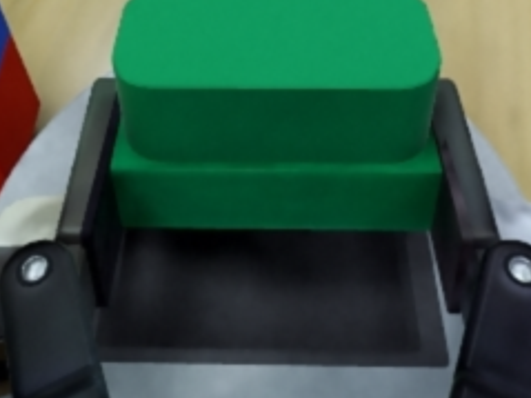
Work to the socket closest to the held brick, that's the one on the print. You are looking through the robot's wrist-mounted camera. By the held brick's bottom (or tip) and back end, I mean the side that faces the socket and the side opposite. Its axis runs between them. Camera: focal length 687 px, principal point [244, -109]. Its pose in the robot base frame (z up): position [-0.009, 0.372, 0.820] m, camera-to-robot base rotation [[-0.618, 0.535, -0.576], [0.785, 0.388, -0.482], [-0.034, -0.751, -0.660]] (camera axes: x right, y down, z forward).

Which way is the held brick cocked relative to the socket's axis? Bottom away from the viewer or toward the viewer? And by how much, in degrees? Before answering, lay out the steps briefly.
If it were straight, the held brick would be seen about 27° from end-on
It's seen about 36° from end-on
Its back end leans 36 - 27 = 9° away from the viewer, so its bottom points toward the viewer
Answer: toward, 9 degrees
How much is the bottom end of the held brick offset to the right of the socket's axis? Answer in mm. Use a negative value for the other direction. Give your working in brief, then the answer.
Bottom at [275, 161], socket at [257, 259]
Gap along the axis ≈ 15.6 mm
Pushed straight in, it lands at [275, 194]
Its miss has a component of 20.1 px to the right
Scale that way ≈ 4.42 px/mm
Offset = 20.1 / 4.42 = 4.5 mm
Answer: 4.5
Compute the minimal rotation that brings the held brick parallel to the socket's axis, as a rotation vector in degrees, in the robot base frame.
[-5, 7, 0]
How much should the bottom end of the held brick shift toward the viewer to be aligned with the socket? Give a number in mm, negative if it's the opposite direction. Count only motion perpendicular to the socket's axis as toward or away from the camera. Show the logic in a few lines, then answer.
Bottom at [275, 161], socket at [257, 259]
Gap along the axis ≈ 15.6 mm
Pushed straight in, it lands at [275, 194]
Its miss has a component of 64.5 px away from the viewer
Scale that way ≈ 4.54 px/mm
Offset = 64.5 / 4.54 = 14.2 mm
Answer: 14.2
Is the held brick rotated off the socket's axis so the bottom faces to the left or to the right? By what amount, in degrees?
left, 1 degree
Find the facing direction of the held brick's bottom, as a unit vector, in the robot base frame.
[0.12, 0.09, -0.99]
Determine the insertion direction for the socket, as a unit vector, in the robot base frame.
[0.00, 0.00, -1.00]
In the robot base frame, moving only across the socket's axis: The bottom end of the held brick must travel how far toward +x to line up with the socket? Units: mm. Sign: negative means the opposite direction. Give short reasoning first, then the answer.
Move to the right ≈ -4.5 mm, along [-0.62, 0.78, 0.00]
Move away from the viewer ≈ -14.2 mm, along [-0.78, -0.62, 0.00]
x: -4.5 × -0.62 + -14.2 × -0.78 = 13.9 mm
Answer: 13.9
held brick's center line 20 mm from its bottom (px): [274, 99]
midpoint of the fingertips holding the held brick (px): [274, 98]
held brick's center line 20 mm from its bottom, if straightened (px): [274, 112]
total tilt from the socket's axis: 9 degrees
